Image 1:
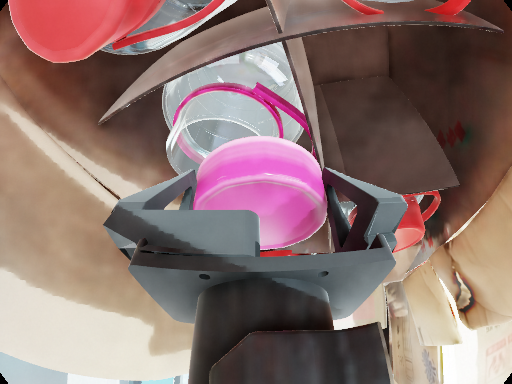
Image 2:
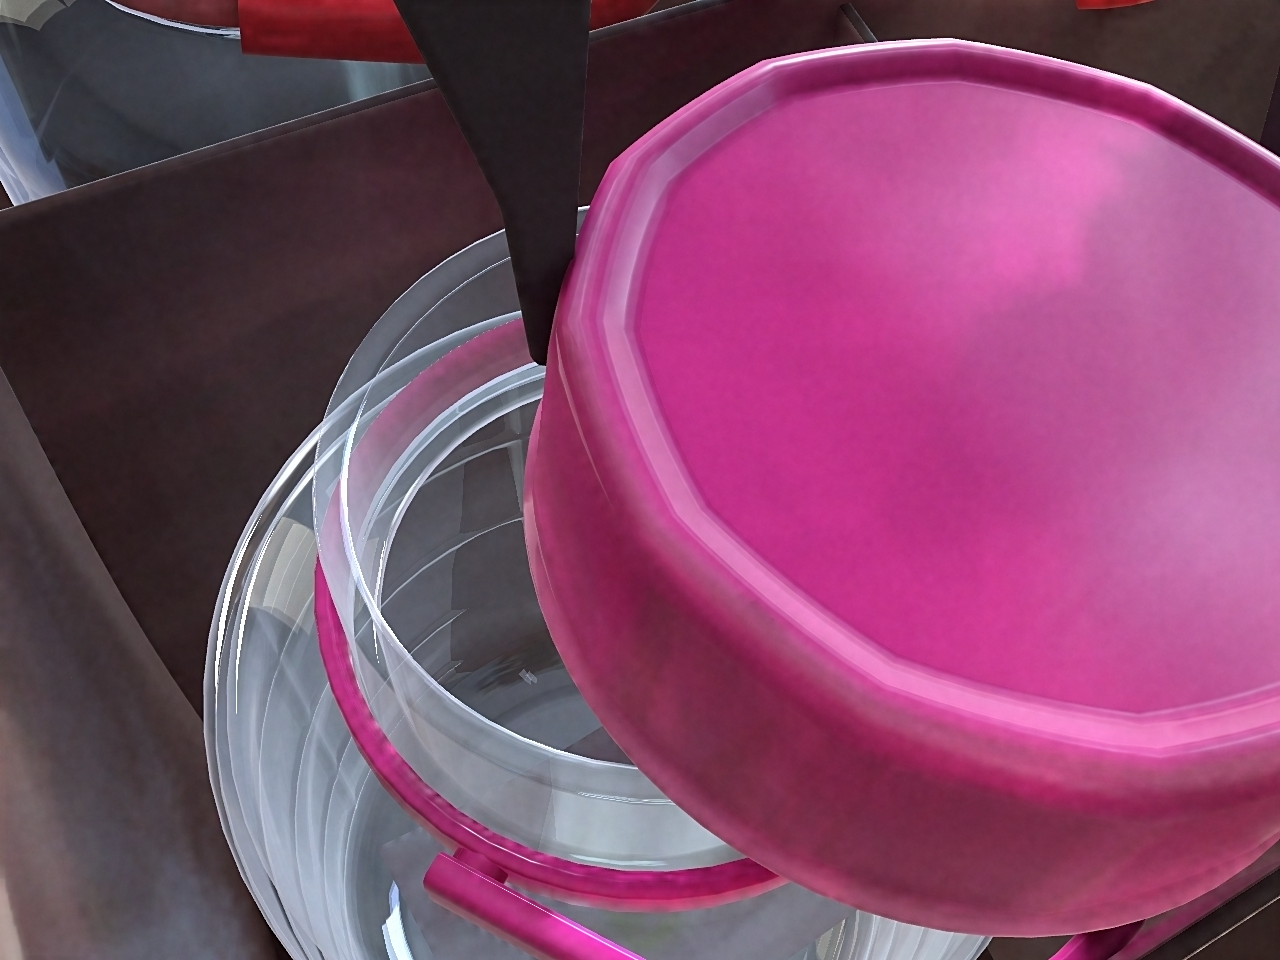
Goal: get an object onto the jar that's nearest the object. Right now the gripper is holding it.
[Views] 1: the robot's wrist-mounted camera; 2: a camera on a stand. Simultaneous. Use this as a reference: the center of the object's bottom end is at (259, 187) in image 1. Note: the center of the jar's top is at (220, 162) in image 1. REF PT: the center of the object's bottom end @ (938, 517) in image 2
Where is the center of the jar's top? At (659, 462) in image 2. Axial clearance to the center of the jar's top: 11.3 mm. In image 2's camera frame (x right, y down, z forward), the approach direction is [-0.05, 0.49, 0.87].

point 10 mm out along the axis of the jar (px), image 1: (217, 171)
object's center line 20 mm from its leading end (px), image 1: (259, 205)
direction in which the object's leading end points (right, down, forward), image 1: [-0.01, -0.77, 0.64]
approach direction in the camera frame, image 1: [0.07, -0.82, 0.57]
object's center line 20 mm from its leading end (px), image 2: (988, 427)
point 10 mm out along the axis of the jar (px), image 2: (663, 425)
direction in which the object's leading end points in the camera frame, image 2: [-0.12, 0.56, 0.82]
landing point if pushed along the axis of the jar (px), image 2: (919, 555)
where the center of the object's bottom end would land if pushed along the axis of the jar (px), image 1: (260, 177)

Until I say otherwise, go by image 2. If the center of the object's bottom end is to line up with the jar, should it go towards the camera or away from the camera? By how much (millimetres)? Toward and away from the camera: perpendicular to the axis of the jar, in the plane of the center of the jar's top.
2.4 mm away

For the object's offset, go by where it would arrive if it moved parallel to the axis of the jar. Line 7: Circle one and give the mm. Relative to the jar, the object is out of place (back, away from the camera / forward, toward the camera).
Forward, toward the camera, 2.4 mm

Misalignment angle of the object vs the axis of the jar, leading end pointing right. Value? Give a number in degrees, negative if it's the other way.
-2

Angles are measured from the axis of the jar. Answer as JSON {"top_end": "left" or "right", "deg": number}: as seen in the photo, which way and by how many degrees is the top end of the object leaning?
{"top_end": "right", "deg": 2}

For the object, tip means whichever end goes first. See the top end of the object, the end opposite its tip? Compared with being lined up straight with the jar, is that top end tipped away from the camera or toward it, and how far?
Away from the camera, 6 degrees.

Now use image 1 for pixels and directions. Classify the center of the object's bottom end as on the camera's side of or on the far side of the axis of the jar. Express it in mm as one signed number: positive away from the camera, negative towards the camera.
11.6

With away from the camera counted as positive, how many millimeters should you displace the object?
-11.6 mm
